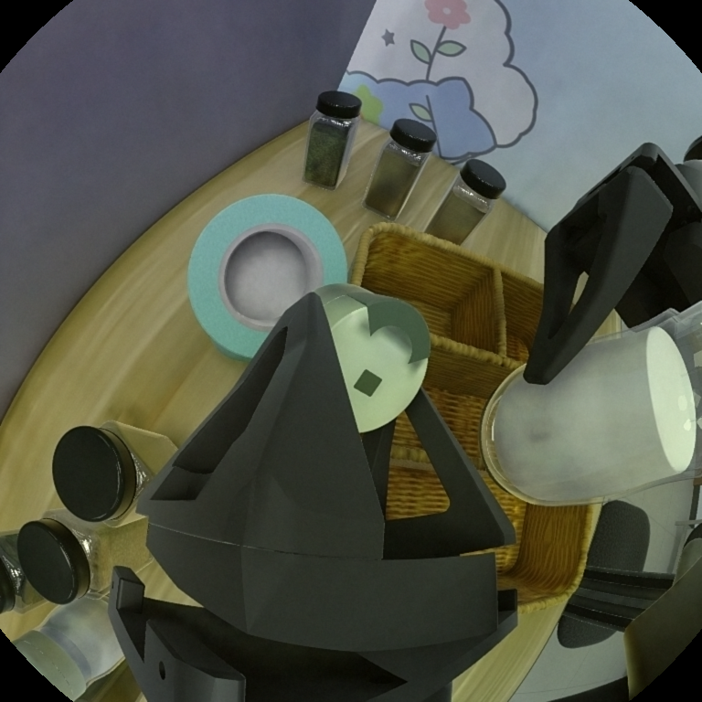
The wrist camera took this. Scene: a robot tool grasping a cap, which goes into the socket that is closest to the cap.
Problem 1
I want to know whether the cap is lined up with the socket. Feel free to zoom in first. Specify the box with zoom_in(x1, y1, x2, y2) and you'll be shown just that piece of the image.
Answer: zoom_in(150, 170, 470, 490)
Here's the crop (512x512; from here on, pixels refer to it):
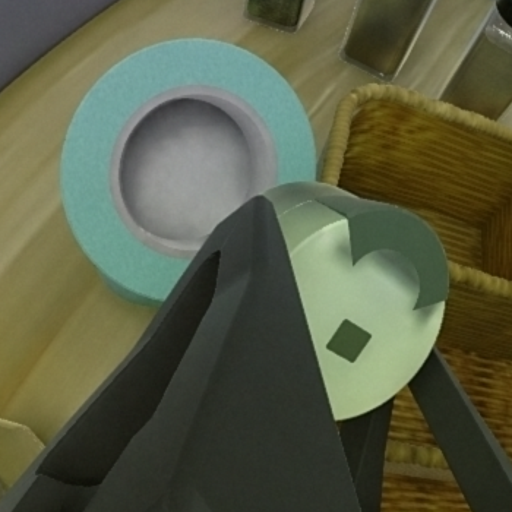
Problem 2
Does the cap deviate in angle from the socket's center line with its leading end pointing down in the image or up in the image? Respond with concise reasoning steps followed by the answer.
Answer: Leading end at [299, 280]
20 mm back along its center line: [338, 310]
If it were straight, that would be at [341, 305]
The difference has a component of 5.5 px down in the image
At about 4.67 px/mm, that's 5.5 / 4.67 = 1.2 mm
Its back end leans asin(1.2 / 20) = 3° that way, so its leading end points up in the image
Answer: Up
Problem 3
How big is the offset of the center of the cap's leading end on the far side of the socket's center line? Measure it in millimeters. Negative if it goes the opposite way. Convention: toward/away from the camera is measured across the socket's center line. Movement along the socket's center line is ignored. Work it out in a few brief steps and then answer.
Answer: Leading end at [299, 280], socket at [197, 173]
Gap along the axis ≈ 55.6 mm
Pushed straight in, it lands at [226, 237]
Its miss has a component of 53.5 px farther from the camera
Scale that way ≈ 2.78 px/mm
Offset = 53.5 / 2.78 = 19.2 mm
Answer: 19.2
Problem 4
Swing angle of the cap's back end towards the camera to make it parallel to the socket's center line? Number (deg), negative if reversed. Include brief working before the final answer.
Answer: Leading end at [299, 280]
20 mm back along its center line: [338, 310]
If it were straight, that would be at [341, 305]
The difference has a component of 1.4 px closer to the camera
At about 3.73 px/mm, that's 1.4 / 3.73 = 0.4 mm
Its back end leans asin(0.4 / 20) = 1° that way, so its leading end points farther from the camera
Answer: -1
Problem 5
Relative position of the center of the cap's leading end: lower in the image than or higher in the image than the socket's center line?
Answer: Lower
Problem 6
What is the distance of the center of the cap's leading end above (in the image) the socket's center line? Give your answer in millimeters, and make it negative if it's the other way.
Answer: -15.7
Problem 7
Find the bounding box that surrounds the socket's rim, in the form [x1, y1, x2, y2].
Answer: [118, 94, 269, 250]
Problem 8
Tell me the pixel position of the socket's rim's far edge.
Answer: [262, 203]
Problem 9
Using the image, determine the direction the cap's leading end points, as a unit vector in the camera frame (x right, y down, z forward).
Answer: [-0.45, -0.33, 0.83]
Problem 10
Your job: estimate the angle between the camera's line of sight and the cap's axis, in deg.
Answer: 31
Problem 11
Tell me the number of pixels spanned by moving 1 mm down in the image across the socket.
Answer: 3.0
